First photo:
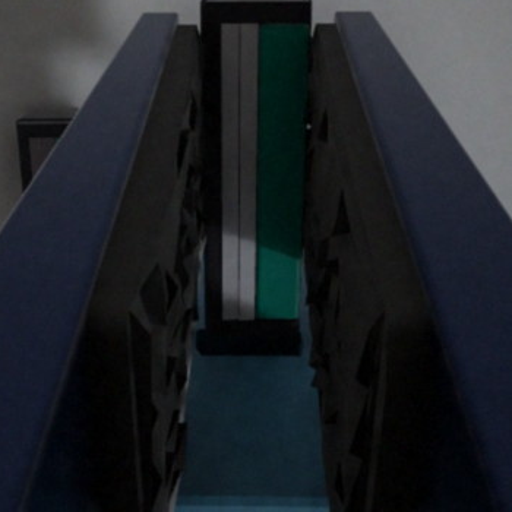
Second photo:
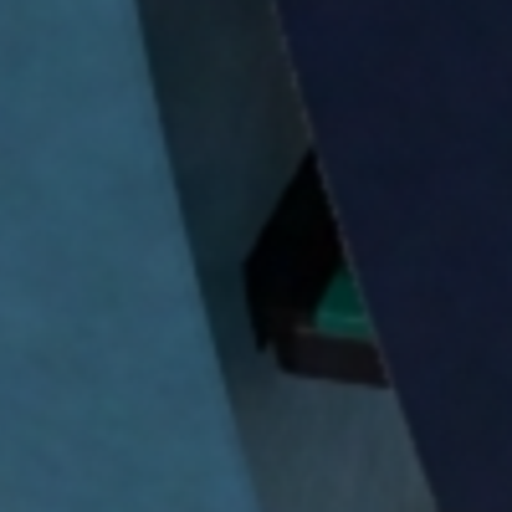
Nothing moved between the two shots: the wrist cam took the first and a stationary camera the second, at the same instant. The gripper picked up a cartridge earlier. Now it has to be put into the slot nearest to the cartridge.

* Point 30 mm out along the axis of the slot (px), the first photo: (253, 82)

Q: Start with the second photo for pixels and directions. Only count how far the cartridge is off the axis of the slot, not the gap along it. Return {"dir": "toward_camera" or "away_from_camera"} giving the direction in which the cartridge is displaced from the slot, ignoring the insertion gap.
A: {"dir": "away_from_camera"}

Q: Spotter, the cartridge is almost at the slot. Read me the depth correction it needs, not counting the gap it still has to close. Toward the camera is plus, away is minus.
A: +1 mm
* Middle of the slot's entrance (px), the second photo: (294, 234)
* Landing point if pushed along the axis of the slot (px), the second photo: (298, 273)
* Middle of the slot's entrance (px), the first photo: (248, 342)
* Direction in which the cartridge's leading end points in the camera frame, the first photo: [0.02, 0.92, 0.38]
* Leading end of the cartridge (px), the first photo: (252, 329)
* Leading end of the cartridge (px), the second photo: (303, 274)

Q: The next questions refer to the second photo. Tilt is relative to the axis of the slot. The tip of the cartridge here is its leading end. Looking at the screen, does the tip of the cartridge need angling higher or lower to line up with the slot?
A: Higher

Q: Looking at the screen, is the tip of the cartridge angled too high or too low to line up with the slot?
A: Too low
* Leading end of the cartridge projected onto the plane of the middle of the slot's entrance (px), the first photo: (251, 332)

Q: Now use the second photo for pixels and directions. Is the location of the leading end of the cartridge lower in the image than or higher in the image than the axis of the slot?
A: Lower

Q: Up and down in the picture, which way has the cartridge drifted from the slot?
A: Down
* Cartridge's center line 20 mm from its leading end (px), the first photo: (253, 168)

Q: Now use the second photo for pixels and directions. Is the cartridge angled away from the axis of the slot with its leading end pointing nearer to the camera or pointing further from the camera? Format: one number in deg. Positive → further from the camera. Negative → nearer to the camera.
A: +1

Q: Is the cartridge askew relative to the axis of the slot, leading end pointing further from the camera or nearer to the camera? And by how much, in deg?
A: 1° further

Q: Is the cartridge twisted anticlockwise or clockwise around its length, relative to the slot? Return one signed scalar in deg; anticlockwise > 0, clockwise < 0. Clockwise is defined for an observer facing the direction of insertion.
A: -2

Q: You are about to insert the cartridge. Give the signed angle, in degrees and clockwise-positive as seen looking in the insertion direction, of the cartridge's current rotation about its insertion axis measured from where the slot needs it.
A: +2°

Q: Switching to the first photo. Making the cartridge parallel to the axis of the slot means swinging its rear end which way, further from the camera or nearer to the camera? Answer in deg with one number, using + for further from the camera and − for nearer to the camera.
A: +2

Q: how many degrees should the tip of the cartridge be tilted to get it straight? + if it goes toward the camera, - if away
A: +2°

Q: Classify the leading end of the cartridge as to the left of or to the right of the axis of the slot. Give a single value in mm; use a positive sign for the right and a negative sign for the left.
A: 0
